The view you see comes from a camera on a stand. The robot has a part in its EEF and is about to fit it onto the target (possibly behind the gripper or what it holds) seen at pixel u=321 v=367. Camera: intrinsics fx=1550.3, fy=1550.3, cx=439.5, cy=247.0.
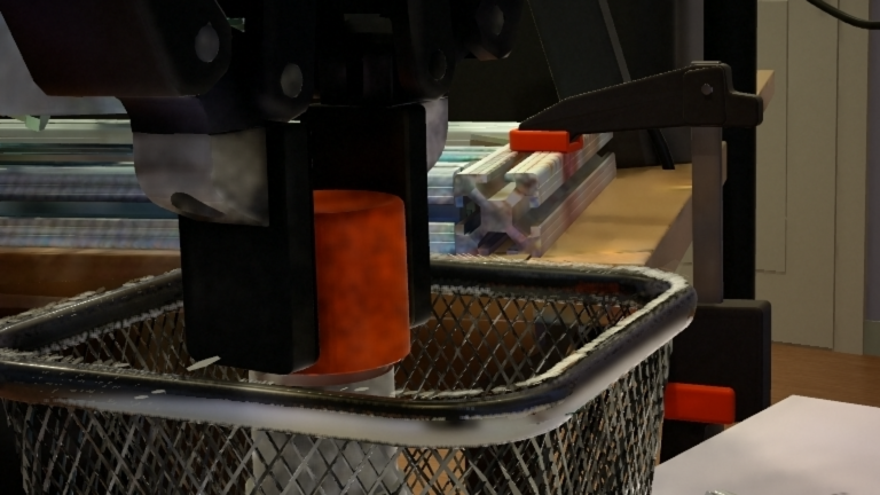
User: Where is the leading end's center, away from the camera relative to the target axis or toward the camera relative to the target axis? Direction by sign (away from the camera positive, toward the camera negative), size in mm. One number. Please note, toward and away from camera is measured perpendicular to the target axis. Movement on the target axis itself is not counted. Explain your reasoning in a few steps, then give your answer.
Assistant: Leading end at [326, 353], target at [321, 367]
Gap along the axis ≈ 3.1 mm
Pushed straight on, it lands at [327, 372]
Its miss has a component of 4.5 px toward the camera
Scale that way ≈ 1.49 px/mm
Offset = 4.5 / 1.49 = 3.0 mm
=> -3.0
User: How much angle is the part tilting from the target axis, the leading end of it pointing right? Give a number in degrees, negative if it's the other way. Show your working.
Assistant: Leading end at [326, 353]
20 mm back along its center line: [321, 232]
If it were straight, that would be at [321, 232]
The difference has a component of 0.1 px left
At about 6.24 px/mm, that's 0.1 / 6.24 = 0.0 mm
Its upper end leans asin(0.0 / 20) = 0° that way
=> 0
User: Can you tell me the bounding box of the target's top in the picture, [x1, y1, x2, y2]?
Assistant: [248, 350, 393, 386]
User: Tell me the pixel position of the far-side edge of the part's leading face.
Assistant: [325, 334]
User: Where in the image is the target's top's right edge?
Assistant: [394, 364]
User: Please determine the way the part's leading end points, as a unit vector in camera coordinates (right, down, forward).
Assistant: [0.03, 0.98, 0.18]
